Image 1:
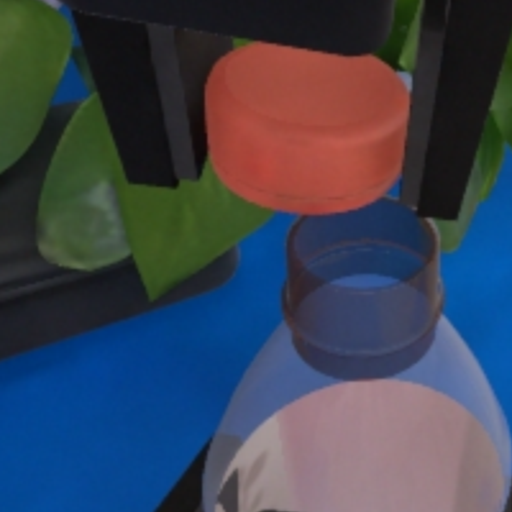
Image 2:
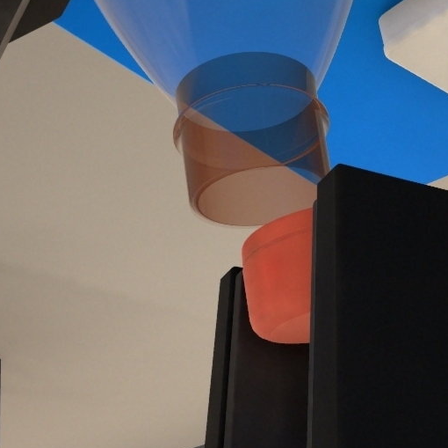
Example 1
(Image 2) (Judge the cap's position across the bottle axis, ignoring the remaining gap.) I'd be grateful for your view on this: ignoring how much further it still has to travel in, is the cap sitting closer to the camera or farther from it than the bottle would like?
closer
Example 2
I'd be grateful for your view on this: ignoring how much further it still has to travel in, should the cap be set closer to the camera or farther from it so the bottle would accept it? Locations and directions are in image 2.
farther
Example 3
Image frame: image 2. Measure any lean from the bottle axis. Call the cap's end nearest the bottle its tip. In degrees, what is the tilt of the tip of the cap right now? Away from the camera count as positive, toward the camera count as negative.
-4.2°
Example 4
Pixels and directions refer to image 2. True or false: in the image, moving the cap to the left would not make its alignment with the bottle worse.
True
